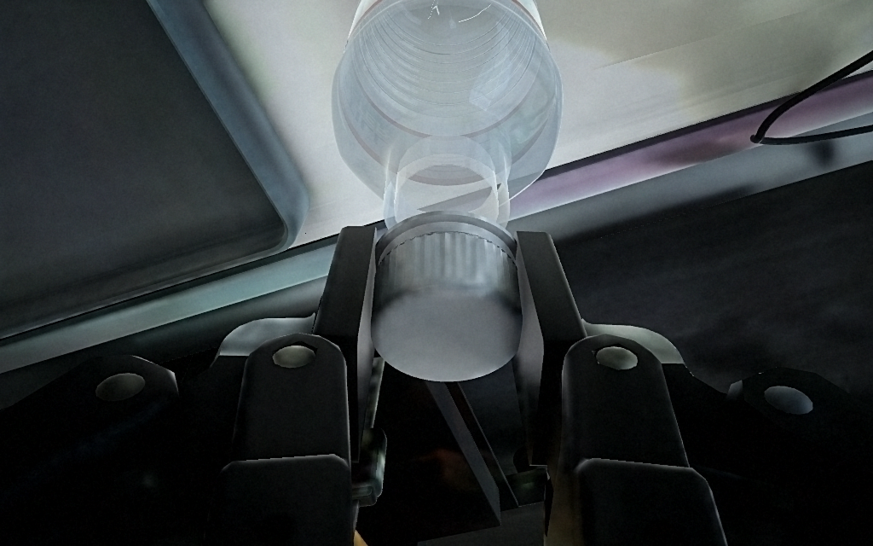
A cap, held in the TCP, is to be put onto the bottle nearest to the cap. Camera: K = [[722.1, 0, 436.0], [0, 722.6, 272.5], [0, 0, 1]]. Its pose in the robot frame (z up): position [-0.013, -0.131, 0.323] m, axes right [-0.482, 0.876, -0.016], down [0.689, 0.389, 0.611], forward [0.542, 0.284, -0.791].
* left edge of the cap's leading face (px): [370, 267]

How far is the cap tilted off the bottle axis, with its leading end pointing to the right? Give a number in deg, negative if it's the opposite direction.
-1
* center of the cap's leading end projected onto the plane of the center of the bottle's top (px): [447, 191]

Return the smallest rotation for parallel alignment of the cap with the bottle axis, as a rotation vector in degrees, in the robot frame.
[4, -6, 0]
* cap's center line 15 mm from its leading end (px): [447, 331]

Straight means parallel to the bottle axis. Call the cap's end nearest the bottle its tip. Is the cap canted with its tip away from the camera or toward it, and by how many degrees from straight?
Tip toward the camera, 8°

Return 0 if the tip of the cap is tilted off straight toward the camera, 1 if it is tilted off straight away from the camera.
0

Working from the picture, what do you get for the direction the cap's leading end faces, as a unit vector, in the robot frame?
[-0.11, -0.08, -0.99]

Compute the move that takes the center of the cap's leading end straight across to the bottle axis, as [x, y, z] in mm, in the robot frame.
[4.2, 2.1, 0.0]
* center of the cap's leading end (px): [446, 267]

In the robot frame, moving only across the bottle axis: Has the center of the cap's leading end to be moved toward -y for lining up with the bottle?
no
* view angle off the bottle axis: 33°

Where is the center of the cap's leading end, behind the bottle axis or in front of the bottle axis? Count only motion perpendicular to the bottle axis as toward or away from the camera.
in front

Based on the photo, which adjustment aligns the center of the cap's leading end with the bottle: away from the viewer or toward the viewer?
away
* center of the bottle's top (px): [446, 210]
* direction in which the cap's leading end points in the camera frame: [0.00, -0.71, 0.70]
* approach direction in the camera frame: [0.02, -0.61, 0.79]
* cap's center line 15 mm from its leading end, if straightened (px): [446, 323]
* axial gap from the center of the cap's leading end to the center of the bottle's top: 2.59 cm
